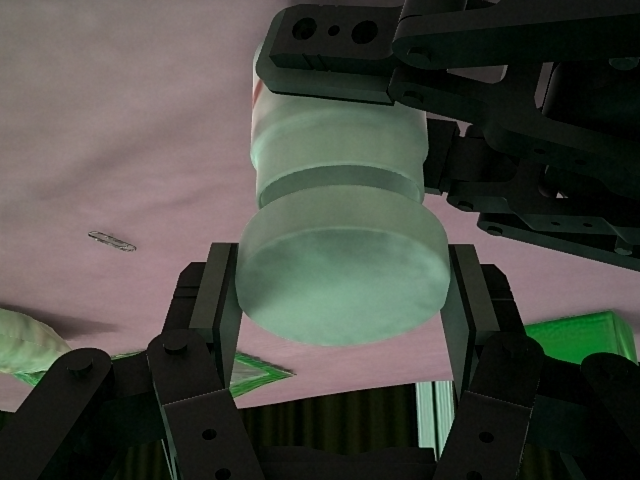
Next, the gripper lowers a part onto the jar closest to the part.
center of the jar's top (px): [340, 203]
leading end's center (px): [343, 251]
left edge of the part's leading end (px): [239, 253]
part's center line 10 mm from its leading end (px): [343, 282]
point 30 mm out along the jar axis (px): [343, 308]
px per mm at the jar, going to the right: 3.7
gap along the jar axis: 14.9 mm
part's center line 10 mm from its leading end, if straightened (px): [344, 287]
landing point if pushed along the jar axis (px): [341, 199]

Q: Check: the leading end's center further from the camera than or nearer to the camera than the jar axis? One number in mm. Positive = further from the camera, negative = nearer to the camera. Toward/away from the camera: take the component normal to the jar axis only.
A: -2.3

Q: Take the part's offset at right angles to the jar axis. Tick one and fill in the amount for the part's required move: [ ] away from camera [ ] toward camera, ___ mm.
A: Away from camera, 2.3 mm

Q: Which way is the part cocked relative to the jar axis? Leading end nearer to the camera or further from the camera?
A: further

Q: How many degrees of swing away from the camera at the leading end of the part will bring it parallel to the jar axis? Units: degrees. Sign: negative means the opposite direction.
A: -15
